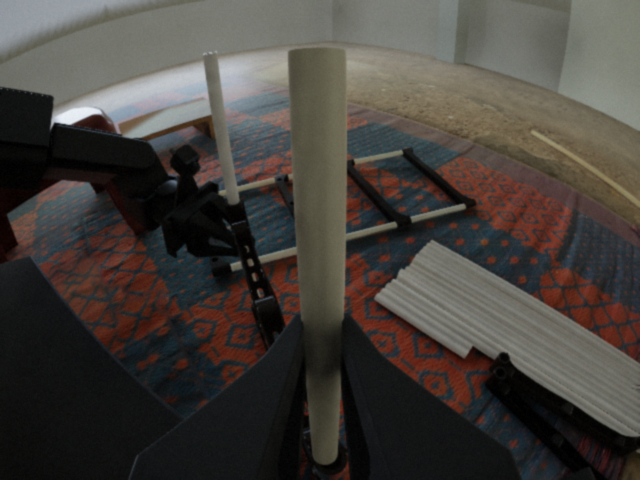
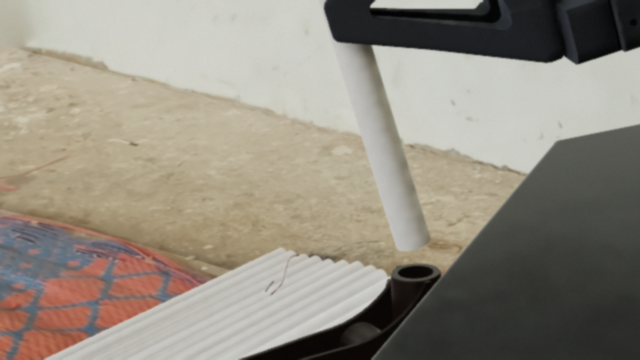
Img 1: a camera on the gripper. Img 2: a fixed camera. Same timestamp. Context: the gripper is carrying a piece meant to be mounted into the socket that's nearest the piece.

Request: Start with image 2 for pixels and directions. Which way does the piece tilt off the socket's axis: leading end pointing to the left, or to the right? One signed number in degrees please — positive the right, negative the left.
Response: 12.6
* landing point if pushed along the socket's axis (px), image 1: [325, 458]
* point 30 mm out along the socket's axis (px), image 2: [410, 197]
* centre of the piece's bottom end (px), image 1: [324, 454]
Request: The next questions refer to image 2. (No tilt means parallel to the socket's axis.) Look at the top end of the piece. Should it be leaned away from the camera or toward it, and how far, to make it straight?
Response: Away from the camera, 1.7 degrees
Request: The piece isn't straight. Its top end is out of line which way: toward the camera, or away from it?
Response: toward
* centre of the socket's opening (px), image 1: [330, 459]
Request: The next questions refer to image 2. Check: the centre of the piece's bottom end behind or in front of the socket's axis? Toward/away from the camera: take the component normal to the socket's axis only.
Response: in front
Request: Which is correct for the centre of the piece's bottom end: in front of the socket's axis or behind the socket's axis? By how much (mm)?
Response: in front, 3.2 mm
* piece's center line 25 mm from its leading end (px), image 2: [395, 183]
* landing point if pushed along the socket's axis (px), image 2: [415, 275]
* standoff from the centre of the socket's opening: 13.0 mm
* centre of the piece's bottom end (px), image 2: [413, 243]
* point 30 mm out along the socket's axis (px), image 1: [331, 448]
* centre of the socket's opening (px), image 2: [415, 272]
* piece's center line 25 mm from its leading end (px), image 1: [324, 433]
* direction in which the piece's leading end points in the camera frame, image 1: [0.02, 0.89, 0.45]
